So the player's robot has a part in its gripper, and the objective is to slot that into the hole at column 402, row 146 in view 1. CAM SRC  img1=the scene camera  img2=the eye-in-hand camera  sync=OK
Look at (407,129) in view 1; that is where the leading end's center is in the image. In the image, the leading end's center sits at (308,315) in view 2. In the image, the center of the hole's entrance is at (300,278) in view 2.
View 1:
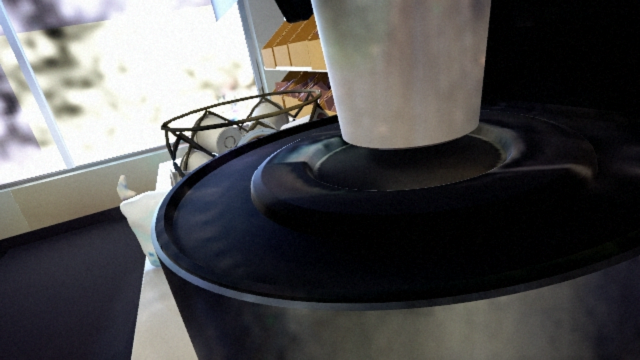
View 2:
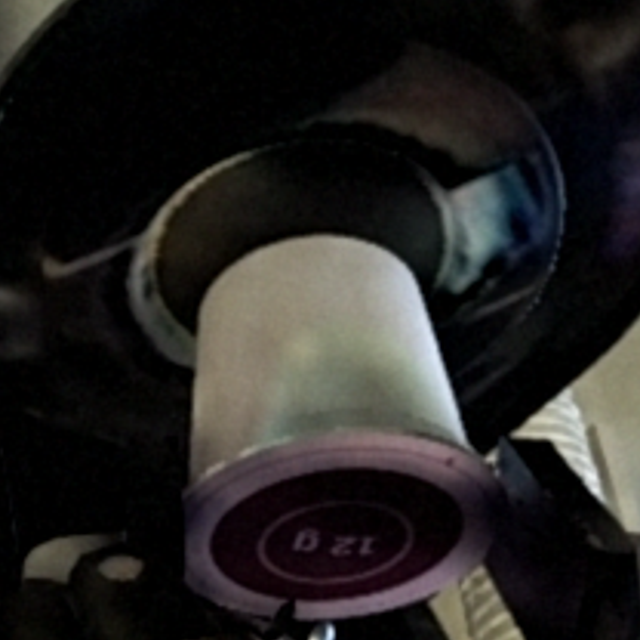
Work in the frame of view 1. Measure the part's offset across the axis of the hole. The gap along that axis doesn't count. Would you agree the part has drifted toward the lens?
No
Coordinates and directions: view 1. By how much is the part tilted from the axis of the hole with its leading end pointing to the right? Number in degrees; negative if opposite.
-1
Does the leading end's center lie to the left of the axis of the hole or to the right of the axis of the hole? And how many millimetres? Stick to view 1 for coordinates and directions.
1.7 mm right
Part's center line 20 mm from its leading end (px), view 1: (402,56)
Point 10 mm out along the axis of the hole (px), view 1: (399,110)
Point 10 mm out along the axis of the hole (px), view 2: (306,324)
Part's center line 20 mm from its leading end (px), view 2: (319,410)
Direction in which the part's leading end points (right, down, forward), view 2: [-0.03, -0.85, 0.52]
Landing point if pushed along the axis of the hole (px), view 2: (306,303)
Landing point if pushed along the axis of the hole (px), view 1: (408,139)
